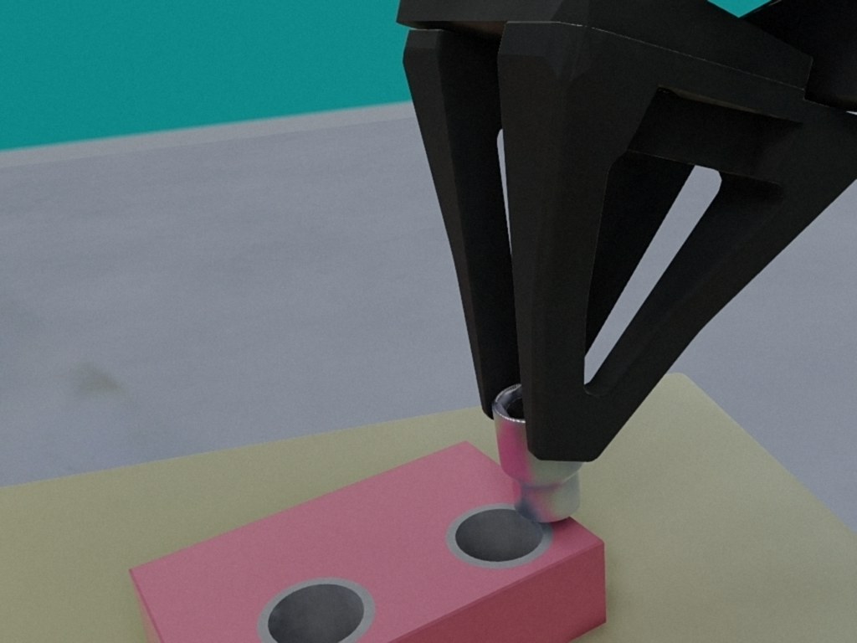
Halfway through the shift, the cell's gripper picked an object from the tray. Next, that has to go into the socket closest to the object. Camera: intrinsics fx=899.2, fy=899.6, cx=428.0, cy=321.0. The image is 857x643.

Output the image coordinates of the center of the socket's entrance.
[498, 534]
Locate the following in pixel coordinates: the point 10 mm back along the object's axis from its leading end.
[542, 461]
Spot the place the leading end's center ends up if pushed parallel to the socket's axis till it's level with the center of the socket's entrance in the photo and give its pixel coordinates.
[548, 516]
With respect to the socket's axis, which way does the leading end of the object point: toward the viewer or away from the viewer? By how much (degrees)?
2 degrees away
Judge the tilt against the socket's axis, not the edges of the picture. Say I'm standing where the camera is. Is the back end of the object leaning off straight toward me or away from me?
Toward
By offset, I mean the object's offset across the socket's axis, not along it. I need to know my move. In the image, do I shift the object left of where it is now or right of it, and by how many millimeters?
Left of it, 11 mm
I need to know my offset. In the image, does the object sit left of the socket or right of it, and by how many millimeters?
Right of it, 11 mm
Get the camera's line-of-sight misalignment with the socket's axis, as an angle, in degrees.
54
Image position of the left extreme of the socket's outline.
[455, 535]
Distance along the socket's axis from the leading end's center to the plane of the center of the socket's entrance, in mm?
4 mm
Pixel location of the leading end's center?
[547, 501]
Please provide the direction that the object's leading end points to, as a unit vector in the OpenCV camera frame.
[0.15, 0.90, 0.40]
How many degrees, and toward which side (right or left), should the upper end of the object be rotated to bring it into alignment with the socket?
3° to the right
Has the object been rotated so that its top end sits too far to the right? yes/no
no
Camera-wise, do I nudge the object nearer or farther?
nearer
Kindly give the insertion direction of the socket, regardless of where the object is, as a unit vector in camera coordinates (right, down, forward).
[0.09, 0.92, 0.38]
